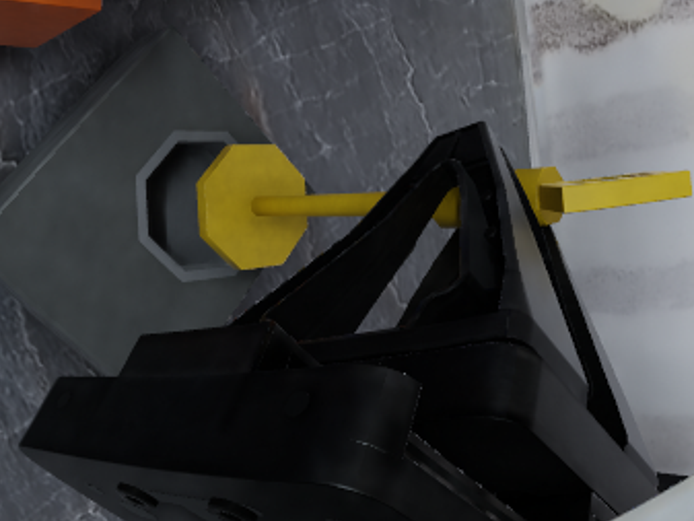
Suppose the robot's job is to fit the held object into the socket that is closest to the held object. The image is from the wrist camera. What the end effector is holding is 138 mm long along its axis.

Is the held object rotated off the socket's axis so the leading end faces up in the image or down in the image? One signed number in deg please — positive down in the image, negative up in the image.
0
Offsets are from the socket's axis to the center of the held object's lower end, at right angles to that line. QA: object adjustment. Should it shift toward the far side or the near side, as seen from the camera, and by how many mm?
Near side, 13.6 mm
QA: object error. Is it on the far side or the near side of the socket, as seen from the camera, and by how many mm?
Far side, 13.6 mm
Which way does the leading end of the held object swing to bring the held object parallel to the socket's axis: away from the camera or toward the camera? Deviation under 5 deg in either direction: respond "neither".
neither
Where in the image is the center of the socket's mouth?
(204, 205)
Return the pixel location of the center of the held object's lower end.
(249, 206)
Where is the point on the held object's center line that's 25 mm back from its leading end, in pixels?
(300, 205)
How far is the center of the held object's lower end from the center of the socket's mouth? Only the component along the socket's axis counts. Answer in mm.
4.5 mm
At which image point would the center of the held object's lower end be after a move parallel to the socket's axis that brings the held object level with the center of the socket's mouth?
(241, 206)
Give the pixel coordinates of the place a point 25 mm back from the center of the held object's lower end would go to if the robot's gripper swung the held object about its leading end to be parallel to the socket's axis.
(298, 206)
